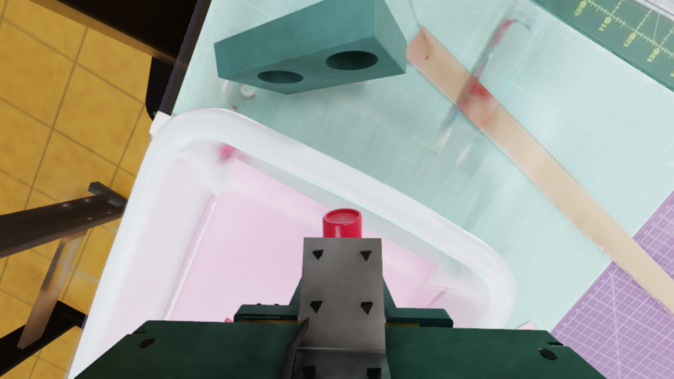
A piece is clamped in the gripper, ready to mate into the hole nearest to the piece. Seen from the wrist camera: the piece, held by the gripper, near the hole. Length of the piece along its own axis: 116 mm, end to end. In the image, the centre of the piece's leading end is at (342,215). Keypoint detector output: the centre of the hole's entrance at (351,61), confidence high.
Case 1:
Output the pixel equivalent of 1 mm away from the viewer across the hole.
0.6
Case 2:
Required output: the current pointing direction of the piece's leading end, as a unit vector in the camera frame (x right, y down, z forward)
[-0.05, -0.96, -0.28]
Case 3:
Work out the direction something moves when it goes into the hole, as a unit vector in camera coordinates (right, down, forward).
[-0.04, -0.98, -0.20]
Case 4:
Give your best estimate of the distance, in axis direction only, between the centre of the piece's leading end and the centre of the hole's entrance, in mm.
93.5 mm
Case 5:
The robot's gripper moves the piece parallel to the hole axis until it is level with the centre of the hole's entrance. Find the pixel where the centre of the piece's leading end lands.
(336,67)
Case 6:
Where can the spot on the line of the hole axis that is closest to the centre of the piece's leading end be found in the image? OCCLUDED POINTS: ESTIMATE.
(356,218)
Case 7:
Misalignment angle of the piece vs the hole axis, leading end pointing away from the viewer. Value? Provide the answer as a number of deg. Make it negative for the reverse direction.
-4.9
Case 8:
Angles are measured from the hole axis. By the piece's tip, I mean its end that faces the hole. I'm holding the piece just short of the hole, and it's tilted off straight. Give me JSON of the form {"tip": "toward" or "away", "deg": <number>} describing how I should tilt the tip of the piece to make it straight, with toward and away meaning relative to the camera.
{"tip": "away", "deg": 4.9}
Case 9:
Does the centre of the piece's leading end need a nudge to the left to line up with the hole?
no
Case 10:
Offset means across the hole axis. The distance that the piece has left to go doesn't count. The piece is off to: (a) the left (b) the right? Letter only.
a
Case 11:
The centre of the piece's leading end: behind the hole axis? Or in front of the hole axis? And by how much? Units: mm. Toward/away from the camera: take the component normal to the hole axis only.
behind, 7.9 mm
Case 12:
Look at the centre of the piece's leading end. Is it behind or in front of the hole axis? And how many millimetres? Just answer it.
behind, 7.9 mm
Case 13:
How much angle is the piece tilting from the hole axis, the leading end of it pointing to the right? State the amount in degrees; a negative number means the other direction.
-0.2
